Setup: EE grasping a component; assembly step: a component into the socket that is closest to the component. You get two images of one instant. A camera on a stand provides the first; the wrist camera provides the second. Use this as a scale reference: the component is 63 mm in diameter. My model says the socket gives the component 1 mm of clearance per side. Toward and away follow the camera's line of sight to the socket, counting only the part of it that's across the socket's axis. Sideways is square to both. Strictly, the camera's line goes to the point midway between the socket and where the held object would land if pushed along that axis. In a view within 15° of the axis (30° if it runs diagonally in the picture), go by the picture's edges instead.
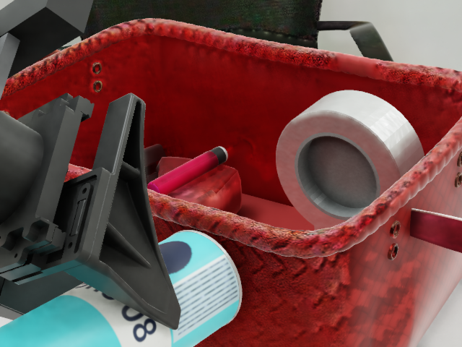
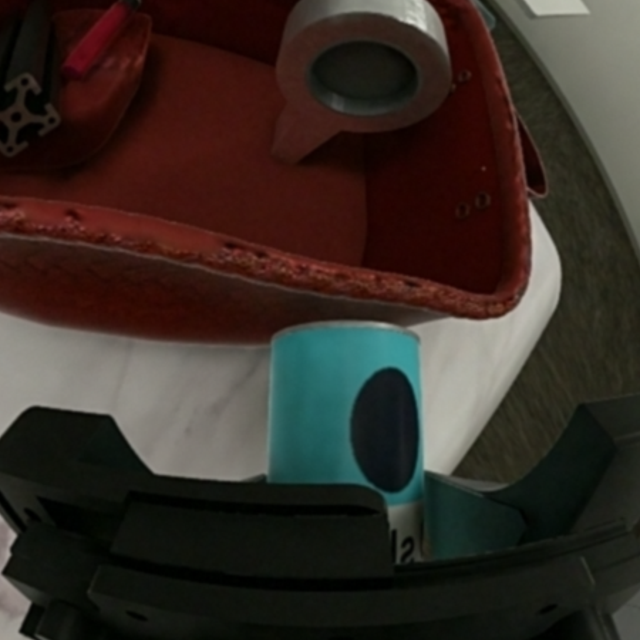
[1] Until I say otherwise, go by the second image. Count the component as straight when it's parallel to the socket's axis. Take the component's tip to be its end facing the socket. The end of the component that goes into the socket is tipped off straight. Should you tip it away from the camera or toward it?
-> toward
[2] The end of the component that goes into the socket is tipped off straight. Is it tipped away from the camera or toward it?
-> away
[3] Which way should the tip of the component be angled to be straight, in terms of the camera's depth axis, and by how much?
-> Toward the camera, 8°
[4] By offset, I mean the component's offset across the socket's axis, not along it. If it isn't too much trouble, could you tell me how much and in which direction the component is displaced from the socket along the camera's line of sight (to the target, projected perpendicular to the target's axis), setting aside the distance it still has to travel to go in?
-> 7 mm toward the camera
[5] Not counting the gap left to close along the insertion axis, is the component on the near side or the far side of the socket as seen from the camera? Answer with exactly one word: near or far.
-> near
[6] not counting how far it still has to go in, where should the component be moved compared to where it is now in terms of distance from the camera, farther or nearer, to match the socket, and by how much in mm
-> farther, 7 mm
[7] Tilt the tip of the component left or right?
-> Right
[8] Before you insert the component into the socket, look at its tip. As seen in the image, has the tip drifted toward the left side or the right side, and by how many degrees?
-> The left side, 3 degrees
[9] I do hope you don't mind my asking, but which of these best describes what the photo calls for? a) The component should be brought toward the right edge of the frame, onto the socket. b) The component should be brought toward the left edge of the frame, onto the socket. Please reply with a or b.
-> a
